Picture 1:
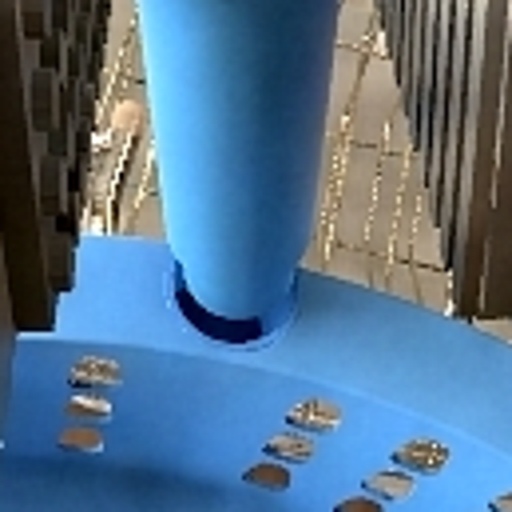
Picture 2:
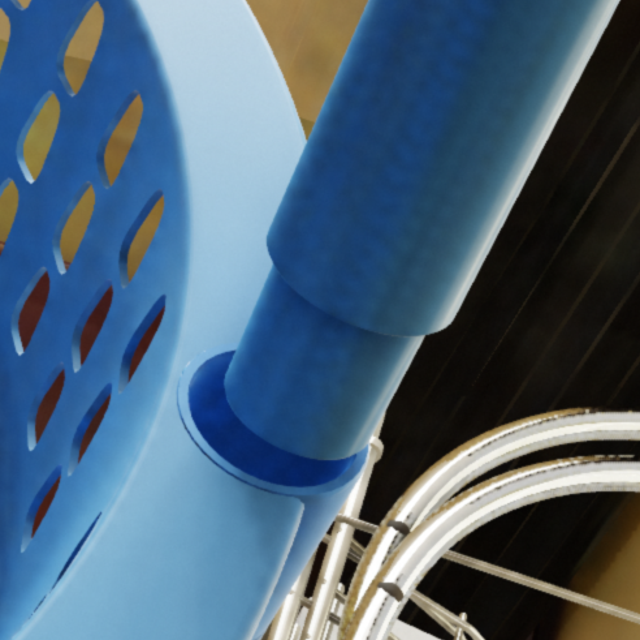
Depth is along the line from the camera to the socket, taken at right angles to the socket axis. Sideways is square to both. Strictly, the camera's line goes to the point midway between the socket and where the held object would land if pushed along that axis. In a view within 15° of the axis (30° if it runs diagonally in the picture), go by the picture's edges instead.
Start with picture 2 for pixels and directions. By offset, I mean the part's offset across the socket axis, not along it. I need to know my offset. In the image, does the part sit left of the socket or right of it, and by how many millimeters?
Right of it, 1.8 mm

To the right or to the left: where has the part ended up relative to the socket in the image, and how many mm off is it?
To the right, 1.8 mm

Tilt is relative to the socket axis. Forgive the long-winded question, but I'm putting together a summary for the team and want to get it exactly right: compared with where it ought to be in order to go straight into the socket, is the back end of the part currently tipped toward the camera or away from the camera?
Away

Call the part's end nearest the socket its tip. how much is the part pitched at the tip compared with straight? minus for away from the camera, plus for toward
+10°

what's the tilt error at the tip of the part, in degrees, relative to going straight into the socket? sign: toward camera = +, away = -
+10°
